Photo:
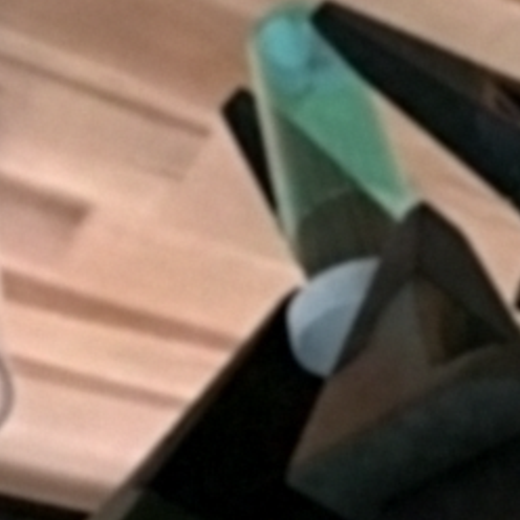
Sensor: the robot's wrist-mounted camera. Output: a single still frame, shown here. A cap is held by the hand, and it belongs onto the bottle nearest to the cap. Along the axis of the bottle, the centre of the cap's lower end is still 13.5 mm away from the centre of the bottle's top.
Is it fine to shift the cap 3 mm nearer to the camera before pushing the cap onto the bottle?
No. Tilt the cap's back end 3.9° to the right and 7.9° nearer to the camera, pivoting on its leading end. Then make that move, and guide it straight on.
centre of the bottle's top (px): (354, 237)
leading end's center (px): (369, 305)
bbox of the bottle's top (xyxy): [288, 185, 419, 283]
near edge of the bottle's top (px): (341, 188)
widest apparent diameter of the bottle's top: 134 px
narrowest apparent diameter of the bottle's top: 94 px
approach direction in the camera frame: [-0.14, -0.67, 0.73]
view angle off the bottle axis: 45.4°
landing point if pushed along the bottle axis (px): (354, 247)
